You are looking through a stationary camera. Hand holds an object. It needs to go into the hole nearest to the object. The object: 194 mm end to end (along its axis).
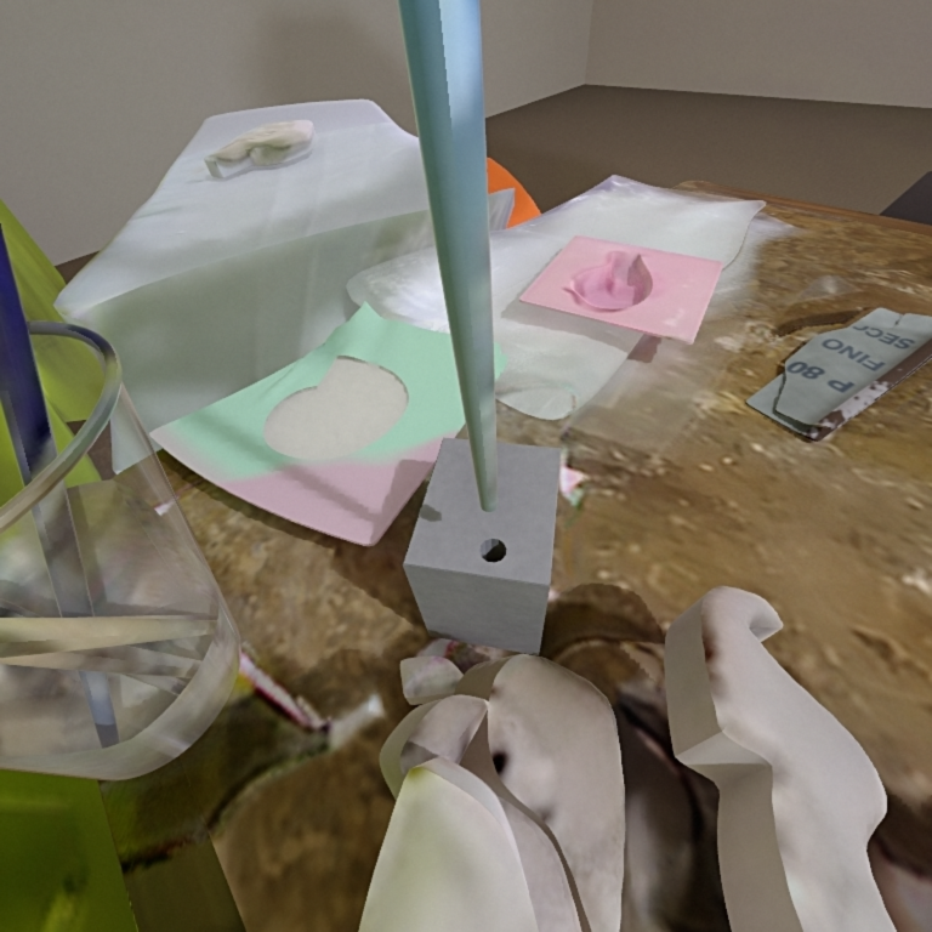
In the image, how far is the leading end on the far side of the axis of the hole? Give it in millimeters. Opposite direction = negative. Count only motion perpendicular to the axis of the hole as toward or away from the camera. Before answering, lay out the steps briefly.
Leading end at [489, 504], hole at [492, 550]
Gap along the axis ≈ 16.9 mm
Pushed straight in, it lands at [491, 548]
Its miss has a component of 2.1 px further from the camera
Scale that way ≈ 3.87 px/mm
Offset = 2.1 / 3.87 = 0.5 mm
Final answer: 0.5
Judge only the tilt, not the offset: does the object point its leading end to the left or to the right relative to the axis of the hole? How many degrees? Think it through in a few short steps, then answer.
Leading end at [489, 504]
50 mm back along its center line: [466, 244]
If it were straight, that would be at [474, 245]
The difference has a component of 7.4 px to the left
At about 8.83 px/mm, that's 7.4 / 8.83 = 0.8 mm
Its back end leans asin(0.8 / 50) = 1° that way, so its leading end points to the right
Final answer: 1° right
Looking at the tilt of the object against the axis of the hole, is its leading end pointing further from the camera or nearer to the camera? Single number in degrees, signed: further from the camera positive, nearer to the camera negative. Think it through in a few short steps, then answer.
If it were straight, the object would be seen about 36° from end-on
It's seen about 36° from end-on
Its back end leans 36 - 36 = 0°
Final answer: 0
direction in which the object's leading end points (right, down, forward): [0.09, 0.66, 0.75]
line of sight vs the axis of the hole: 30°
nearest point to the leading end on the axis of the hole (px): [490, 507]
